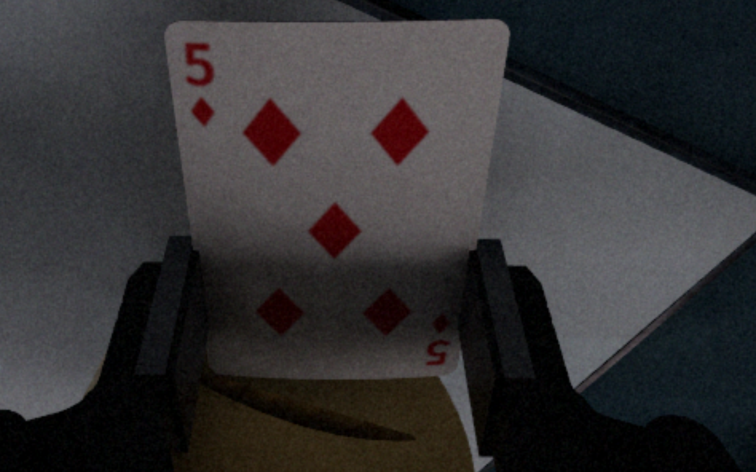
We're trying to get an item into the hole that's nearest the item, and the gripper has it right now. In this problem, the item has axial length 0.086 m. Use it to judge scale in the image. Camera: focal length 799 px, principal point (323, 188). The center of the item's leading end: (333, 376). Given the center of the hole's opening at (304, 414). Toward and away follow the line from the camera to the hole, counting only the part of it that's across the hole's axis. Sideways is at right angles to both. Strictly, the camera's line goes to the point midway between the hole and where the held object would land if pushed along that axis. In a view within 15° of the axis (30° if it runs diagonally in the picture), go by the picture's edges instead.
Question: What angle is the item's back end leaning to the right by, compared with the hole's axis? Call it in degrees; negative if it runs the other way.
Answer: -23
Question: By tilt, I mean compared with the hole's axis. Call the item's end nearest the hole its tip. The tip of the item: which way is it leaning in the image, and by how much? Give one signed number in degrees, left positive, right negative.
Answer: -23°
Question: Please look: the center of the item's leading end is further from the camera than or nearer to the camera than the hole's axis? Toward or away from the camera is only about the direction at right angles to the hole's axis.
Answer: further
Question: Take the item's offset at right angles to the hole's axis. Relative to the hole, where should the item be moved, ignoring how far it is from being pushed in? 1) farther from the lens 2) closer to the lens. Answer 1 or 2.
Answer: 2
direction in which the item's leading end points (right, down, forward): [0.00, 0.79, 0.61]
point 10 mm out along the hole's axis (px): (323, 390)
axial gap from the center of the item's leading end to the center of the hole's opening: 13.5 mm
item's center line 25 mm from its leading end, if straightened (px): (388, 308)
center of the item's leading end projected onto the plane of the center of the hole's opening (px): (306, 409)
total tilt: 26 degrees
